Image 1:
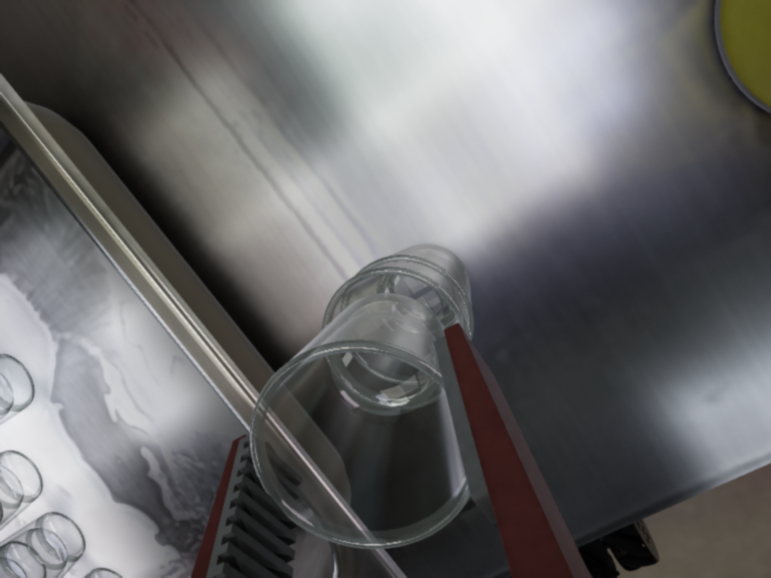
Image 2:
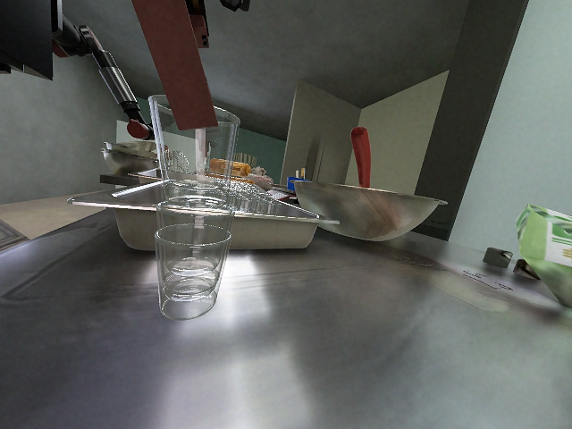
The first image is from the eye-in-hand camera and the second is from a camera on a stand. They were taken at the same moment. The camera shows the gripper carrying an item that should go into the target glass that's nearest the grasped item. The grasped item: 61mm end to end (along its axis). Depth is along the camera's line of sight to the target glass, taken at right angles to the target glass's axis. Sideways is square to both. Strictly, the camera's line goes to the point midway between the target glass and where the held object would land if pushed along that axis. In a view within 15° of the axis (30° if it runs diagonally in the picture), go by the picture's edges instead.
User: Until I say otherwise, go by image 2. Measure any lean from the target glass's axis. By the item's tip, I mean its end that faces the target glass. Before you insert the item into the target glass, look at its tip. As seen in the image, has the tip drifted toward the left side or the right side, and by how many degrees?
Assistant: The right side, 5 degrees
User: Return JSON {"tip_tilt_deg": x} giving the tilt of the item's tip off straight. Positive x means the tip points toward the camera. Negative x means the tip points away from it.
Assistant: {"tip_tilt_deg": -5}
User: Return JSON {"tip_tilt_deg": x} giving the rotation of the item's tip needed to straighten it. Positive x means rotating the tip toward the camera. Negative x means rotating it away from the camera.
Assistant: {"tip_tilt_deg": 5}
